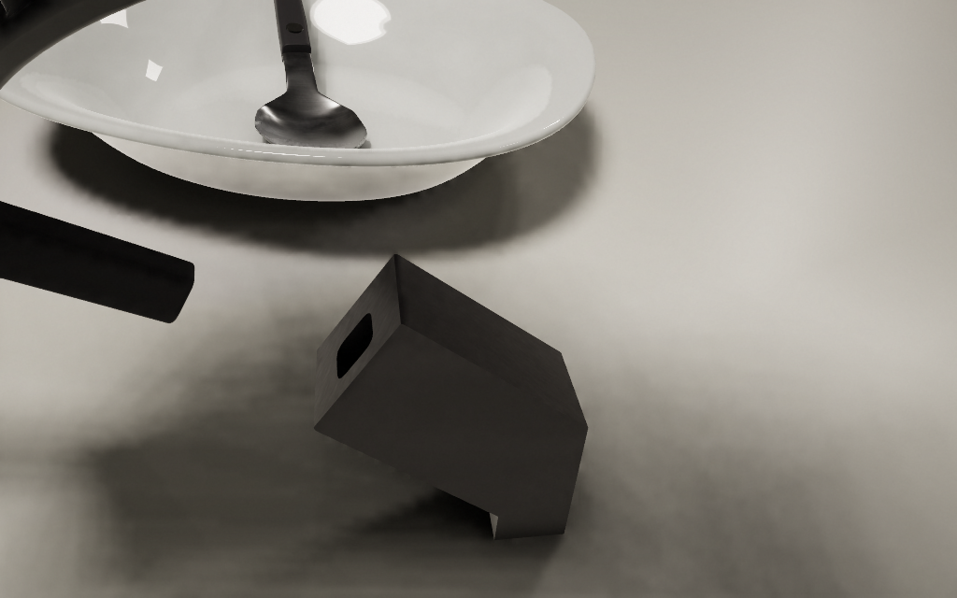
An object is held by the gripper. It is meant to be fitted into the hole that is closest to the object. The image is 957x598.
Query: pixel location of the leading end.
(186, 295)
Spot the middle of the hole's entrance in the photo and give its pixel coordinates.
(354, 345)
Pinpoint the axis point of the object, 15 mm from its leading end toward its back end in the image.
(94, 267)
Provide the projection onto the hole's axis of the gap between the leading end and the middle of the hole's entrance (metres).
0.0312
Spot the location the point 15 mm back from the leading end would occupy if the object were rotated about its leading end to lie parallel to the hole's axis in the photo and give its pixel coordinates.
(101, 252)
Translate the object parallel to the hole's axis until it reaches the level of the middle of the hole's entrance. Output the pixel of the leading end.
(341, 374)
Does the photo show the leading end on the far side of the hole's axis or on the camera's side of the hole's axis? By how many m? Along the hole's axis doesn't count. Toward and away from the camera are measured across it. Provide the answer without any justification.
0.0012 m to the camera's side
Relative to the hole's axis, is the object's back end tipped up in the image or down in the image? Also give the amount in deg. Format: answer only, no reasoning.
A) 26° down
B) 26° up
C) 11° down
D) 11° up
C
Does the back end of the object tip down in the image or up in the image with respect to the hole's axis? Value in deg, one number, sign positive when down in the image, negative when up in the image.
+11
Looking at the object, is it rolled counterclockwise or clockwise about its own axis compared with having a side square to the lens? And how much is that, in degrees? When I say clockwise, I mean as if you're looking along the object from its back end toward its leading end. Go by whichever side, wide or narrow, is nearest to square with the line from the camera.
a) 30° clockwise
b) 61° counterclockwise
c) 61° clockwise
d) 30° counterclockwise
a
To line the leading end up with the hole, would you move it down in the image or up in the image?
Up
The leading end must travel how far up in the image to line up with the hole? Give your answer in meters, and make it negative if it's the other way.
+0.0059
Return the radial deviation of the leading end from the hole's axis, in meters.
0.0060
